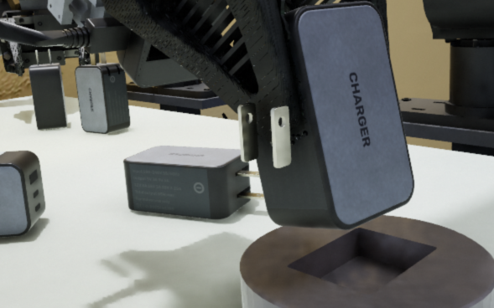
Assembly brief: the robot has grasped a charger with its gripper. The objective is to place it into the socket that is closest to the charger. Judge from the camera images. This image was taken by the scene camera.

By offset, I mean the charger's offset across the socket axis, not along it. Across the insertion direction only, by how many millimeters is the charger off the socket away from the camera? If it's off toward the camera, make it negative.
-6.9 mm
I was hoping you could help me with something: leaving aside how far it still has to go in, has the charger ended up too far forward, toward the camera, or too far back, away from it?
forward
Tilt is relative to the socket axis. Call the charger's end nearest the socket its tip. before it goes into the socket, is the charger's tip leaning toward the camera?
yes
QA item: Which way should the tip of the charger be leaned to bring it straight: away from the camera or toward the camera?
The tip should be leaned 7° away from the camera.
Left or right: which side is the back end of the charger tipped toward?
Left
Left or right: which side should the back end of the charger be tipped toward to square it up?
Right
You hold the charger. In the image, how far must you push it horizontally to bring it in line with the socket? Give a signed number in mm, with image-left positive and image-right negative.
-5.6 mm
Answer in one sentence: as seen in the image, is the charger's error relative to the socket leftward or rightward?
Its error is leftward.
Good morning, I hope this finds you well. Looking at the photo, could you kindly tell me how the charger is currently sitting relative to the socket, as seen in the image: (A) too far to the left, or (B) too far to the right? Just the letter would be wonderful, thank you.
A
